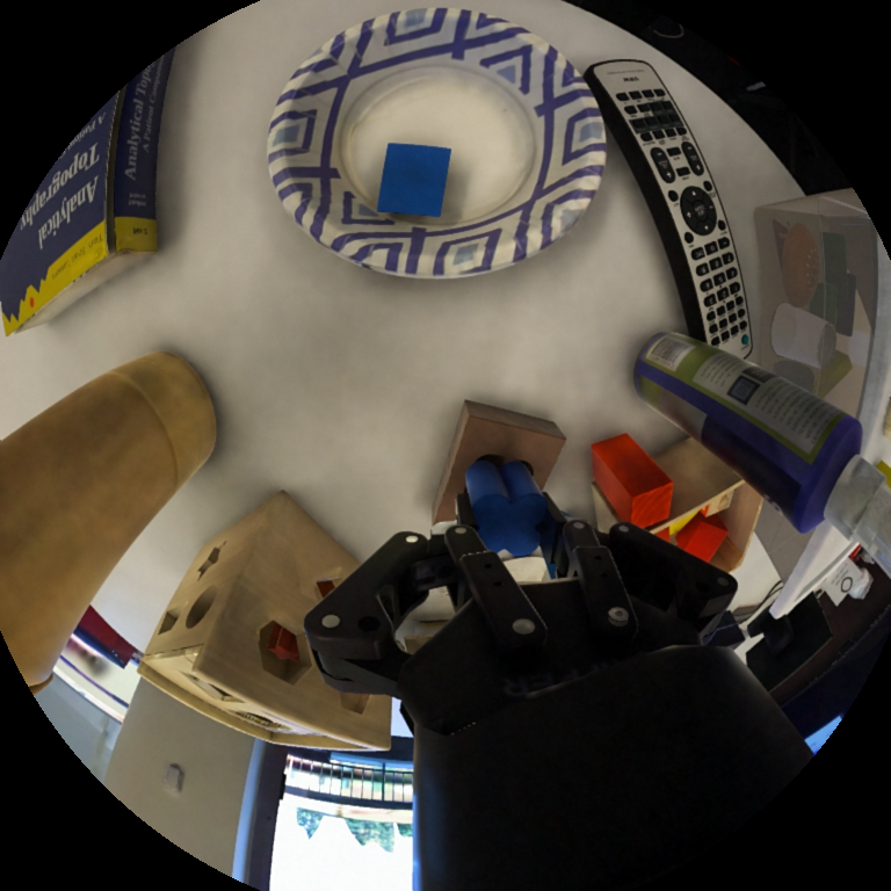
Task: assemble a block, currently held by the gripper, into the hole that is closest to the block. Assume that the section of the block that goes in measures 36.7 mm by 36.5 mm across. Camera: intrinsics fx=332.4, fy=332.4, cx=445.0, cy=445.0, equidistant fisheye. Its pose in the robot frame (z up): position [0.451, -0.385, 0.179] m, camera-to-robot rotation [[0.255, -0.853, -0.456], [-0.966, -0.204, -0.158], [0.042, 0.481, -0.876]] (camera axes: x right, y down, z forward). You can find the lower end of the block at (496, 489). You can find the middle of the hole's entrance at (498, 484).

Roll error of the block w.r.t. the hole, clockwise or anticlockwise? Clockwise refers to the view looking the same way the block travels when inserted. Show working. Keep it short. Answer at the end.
Across its leading end, its midline runs from (464, 489) to (526, 489)
Matched to the hole, that would run from (465, 482) to (524, 495)
So it's rolled about 13° anticlockwise
=> anticlockwise
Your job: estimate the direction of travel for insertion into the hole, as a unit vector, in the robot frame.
[0.00, 0.00, -1.00]
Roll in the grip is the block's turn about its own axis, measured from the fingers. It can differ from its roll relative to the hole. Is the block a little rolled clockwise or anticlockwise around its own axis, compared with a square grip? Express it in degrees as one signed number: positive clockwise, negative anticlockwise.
+1
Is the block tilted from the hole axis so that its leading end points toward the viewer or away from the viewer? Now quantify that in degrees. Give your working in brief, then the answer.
If it were straight, the block would be seen about 38° from end-on
It's seen about 29° from end-on
Its rear end leans 38 - 29 = 9° toward the viewer, so its leading end points away from the viewer
=> away, 9°
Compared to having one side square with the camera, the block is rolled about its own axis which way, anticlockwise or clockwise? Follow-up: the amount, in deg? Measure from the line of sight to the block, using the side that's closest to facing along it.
clockwise, 21°
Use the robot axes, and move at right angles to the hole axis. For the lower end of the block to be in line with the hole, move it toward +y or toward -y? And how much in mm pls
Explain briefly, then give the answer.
Move to the right ≈ 2.2 mm, along [0.54, -0.84, 0.00]
Move away from the viewer ≈ 0.4 mm, along [-0.84, -0.54, 0.00]
y: 2.2 × -0.84 + 0.4 × -0.54 = -2.1 mm
=> -y, 2.1 mm
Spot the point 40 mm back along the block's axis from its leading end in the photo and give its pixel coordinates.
(508, 528)
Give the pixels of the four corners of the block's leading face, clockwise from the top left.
(466, 459), (530, 460), (522, 515), (463, 516)
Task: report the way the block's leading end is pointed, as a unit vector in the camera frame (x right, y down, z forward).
[-0.02, -0.35, 0.94]
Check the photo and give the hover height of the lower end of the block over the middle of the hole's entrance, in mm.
4.5 mm
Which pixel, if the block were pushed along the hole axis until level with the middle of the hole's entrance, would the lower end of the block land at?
(494, 484)
